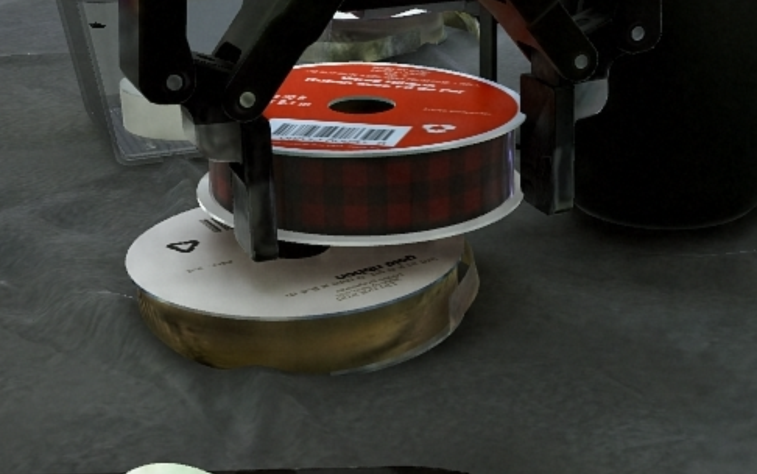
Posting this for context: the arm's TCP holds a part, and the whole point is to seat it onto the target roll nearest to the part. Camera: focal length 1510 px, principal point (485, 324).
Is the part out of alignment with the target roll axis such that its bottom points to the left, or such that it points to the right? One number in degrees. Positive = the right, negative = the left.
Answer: -1
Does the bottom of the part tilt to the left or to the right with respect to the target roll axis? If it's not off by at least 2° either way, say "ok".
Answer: ok
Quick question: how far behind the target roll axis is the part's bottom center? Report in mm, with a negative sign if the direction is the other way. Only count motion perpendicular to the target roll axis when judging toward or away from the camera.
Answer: 10
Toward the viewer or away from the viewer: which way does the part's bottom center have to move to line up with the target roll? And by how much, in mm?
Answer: Toward, 10 mm
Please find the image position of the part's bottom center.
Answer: (362, 187)
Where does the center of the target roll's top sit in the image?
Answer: (340, 233)
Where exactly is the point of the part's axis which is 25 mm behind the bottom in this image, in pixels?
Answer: (361, 107)
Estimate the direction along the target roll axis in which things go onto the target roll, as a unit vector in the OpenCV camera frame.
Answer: [0.01, 0.91, 0.42]
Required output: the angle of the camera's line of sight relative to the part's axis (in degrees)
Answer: 71°
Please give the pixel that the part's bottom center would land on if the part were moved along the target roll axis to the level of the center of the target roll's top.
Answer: (364, 221)
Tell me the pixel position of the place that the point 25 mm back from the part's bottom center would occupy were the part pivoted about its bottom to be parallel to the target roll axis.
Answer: (359, 108)
